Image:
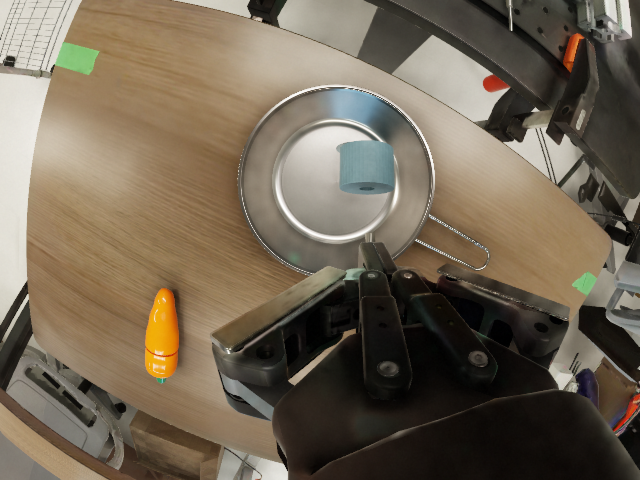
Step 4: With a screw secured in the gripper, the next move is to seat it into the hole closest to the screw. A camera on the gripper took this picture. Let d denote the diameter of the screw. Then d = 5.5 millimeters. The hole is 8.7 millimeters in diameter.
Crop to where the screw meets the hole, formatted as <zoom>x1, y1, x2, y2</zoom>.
<zoom>320, 160, 420, 260</zoom>
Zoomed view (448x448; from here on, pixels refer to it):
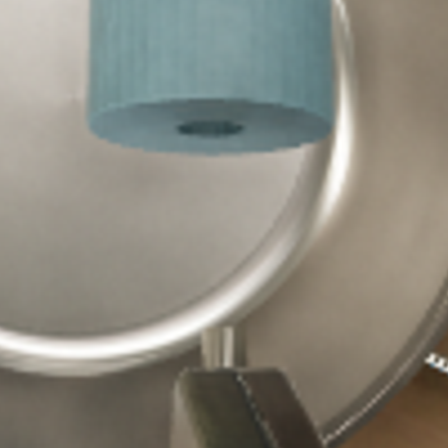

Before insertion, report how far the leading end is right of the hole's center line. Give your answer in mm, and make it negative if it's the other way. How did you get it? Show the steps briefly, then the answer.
Leading end at (224, 327), hole at (210, 129)
Gap along the axis ≈ 25.5 mm
Pushed straight in, it lands at (225, 130)
Its miss has a component of 15.3 px right
Scale that way ≈ 7.73 px/mm
Offset = 15.3 / 7.73 = 2.0 mm
Final answer: +2.0

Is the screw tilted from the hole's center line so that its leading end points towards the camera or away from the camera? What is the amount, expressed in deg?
2° away
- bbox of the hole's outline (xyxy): [176, 121, 244, 136]
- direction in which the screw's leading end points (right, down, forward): [-0.03, -0.99, 0.10]
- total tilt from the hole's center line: 4°
